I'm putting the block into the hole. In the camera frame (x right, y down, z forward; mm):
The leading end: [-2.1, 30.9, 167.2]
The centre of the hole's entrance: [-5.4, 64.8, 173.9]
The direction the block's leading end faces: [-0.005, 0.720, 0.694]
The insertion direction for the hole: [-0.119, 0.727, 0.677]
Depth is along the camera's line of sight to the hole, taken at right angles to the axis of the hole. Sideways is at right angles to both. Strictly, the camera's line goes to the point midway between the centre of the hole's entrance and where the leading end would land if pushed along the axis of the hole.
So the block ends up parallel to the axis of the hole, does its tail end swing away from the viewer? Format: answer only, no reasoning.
yes
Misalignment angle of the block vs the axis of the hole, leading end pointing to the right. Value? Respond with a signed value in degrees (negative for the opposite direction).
6.4
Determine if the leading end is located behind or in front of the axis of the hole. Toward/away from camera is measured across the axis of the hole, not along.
behind
